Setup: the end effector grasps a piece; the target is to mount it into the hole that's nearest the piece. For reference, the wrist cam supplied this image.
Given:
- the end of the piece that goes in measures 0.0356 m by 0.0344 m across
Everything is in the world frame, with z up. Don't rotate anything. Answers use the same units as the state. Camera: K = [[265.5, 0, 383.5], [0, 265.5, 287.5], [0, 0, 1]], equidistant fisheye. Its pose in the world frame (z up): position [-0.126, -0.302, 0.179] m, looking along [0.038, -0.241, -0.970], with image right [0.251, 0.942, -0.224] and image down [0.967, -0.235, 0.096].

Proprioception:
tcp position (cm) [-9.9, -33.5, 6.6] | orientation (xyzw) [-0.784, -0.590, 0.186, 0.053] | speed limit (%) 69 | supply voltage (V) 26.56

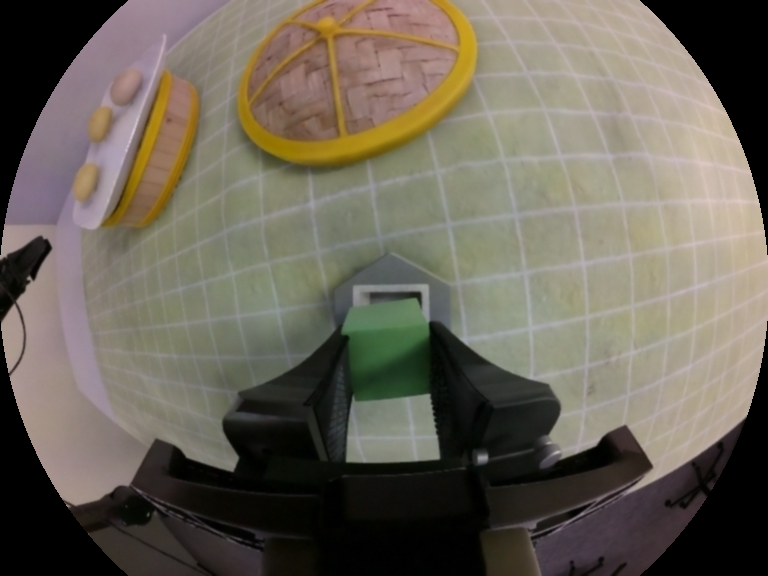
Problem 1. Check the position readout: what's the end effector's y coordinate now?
-33.5
